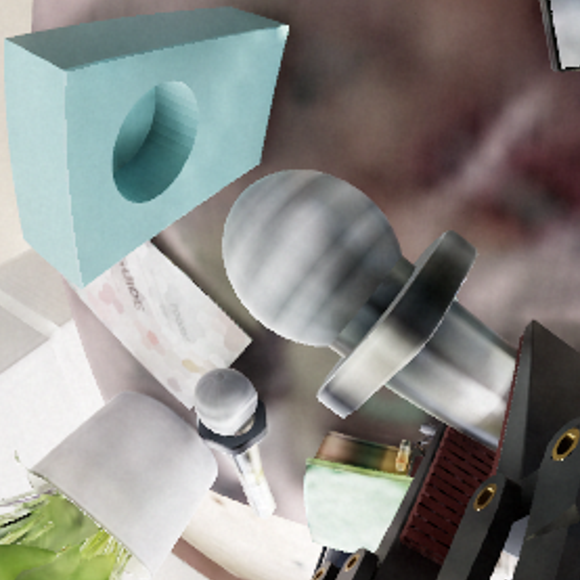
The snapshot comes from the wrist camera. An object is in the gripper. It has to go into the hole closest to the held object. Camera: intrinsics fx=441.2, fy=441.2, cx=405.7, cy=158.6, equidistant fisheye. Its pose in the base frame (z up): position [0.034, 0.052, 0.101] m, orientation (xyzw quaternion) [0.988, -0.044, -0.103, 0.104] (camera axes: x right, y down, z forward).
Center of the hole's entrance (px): (158, 143)
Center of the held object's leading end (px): (244, 198)
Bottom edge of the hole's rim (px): (131, 202)
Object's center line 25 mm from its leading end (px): (298, 246)
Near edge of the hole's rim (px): (122, 123)
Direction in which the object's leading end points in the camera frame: [-0.79, -0.61, 0.11]
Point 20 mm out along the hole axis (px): (193, 161)
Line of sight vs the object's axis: 70.6°
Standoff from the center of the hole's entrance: 55.9 mm
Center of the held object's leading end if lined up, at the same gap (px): (265, 196)
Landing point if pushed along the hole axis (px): (131, 139)

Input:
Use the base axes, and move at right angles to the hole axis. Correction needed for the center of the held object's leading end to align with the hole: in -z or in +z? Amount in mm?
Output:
17.6 mm -z

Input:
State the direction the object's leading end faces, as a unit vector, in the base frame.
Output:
[-0.75, 0.66, -0.08]

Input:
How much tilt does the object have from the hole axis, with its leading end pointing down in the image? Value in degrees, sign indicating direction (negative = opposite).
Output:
-15.3

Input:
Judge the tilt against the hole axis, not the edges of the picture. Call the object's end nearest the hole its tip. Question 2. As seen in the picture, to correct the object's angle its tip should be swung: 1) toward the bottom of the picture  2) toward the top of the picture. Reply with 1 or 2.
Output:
1

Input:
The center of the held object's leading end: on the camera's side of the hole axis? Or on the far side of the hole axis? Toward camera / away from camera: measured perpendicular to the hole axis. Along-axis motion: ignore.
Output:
Camera's side

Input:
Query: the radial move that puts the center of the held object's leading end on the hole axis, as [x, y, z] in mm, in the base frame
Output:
[-2.3, -4.7, -17.6]

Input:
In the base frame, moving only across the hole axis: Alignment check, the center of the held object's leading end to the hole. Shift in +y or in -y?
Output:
-y

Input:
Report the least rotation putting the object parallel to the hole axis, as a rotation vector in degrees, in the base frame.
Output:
[2, 4, 15]
